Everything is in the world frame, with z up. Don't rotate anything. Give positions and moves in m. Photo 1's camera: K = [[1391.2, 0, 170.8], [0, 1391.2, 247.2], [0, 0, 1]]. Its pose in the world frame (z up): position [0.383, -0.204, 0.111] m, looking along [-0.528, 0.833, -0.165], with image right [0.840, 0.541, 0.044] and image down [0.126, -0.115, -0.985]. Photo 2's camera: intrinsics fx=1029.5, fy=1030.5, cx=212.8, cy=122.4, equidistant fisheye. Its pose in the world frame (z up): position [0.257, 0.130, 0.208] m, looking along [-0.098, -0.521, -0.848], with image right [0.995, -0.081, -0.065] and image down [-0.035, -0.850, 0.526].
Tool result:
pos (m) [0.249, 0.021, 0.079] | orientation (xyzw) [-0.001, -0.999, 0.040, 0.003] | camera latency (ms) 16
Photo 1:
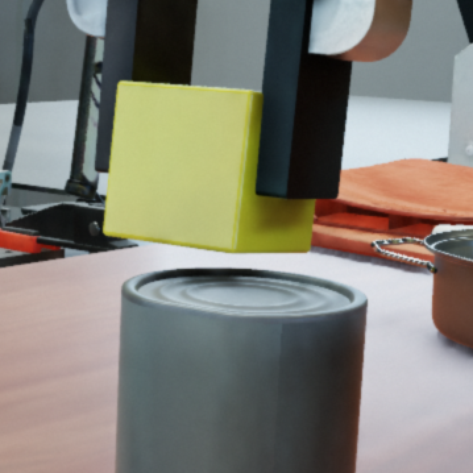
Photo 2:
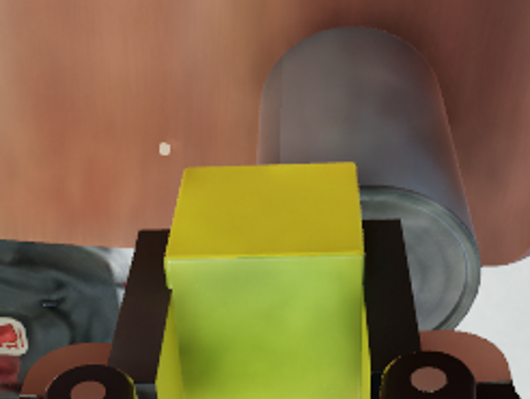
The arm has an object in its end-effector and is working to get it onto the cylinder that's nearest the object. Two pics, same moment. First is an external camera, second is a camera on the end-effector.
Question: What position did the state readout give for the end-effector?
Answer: [0.249, 0.021, 0.079]
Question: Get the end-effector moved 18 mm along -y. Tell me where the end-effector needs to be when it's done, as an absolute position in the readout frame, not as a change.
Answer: [0.249, 0.003, 0.079]
